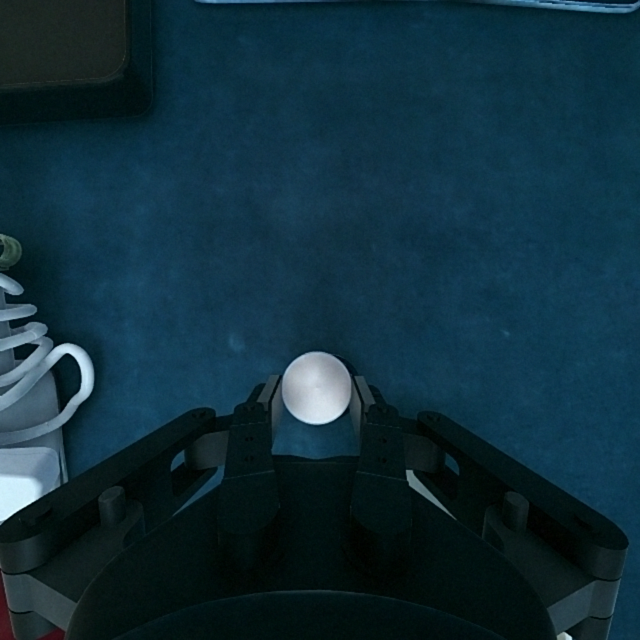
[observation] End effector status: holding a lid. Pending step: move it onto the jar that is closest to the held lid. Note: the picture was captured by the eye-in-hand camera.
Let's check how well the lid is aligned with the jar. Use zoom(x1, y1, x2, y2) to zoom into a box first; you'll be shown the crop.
zoom(250, 310, 420, 480)
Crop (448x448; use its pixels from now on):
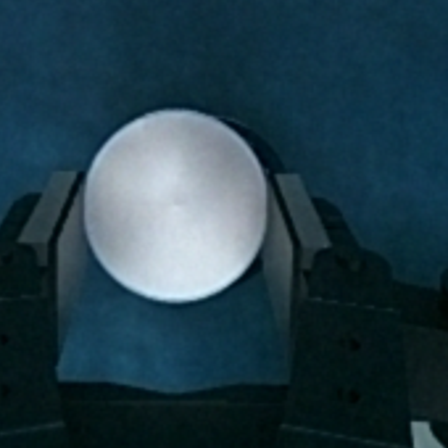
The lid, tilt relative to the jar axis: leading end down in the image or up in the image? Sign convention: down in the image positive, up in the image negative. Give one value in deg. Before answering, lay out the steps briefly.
Leading end at [176, 197]
10 mm back along its center line: [176, 204]
If it were straight, that would be at [175, 204]
The difference has a component of 0.5 px up in the image
At about 4.73 px/mm, that's 0.5 / 4.73 = 0.1 mm
Its rear end leans asin(0.1 / 10) = 1° that way, so its leading end points down in the image
=> +1
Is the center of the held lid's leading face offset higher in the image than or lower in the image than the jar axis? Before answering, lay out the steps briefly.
Leading end at [176, 197], jar at [211, 210]
Gap along the axis ≈ 3.4 mm
Pushed straight on, it lands at [176, 194]
Its miss has a component of 15.3 px up in the image
Scale that way ≈ 4.35 px/mm
Offset = 15.3 / 4.35 = 3.5 mm
=> Higher
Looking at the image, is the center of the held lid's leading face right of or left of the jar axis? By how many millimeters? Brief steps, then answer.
Leading end at [176, 197], jar at [211, 210]
Gap along the axis ≈ 3.4 mm
Pushed straight on, it lands at [176, 194]
Its miss has a component of 34.8 px left
Scale that way ≈ 4.28 px/mm
Offset = 34.8 / 4.28 = 8.1 mm
=> 8.1 mm left
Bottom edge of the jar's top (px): [211, 290]
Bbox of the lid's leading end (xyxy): [88, 109, 263, 287]
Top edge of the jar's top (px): [210, 131]
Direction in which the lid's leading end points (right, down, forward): [-0.01, 0.09, 1.00]
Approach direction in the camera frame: [0.00, 0.08, 1.00]
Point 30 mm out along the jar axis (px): [216, 237]
